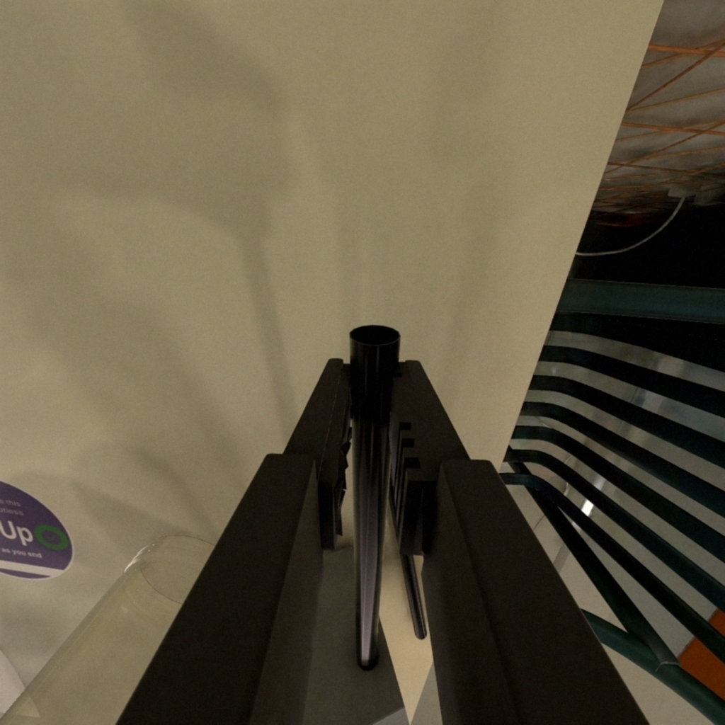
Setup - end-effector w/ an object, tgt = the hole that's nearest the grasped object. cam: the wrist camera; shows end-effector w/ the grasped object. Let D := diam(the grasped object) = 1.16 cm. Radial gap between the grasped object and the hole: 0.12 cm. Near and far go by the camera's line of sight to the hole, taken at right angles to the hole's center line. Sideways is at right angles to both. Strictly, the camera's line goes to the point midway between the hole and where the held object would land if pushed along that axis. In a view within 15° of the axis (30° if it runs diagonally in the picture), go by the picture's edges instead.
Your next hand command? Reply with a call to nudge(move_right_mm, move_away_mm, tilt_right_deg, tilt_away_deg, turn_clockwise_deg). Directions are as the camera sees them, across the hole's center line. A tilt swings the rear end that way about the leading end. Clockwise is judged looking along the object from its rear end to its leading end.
nudge(0.4, -0.6, -6, 14, 0)
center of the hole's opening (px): [367, 654]
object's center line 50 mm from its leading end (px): [367, 614]
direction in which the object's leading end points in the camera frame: [0.00, 0.87, 0.49]
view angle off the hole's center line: 27 degrees
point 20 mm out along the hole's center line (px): [360, 632]
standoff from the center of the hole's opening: 1.8 mm
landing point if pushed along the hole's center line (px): [366, 653]
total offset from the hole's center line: 0.7 mm
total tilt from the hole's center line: 15 degrees
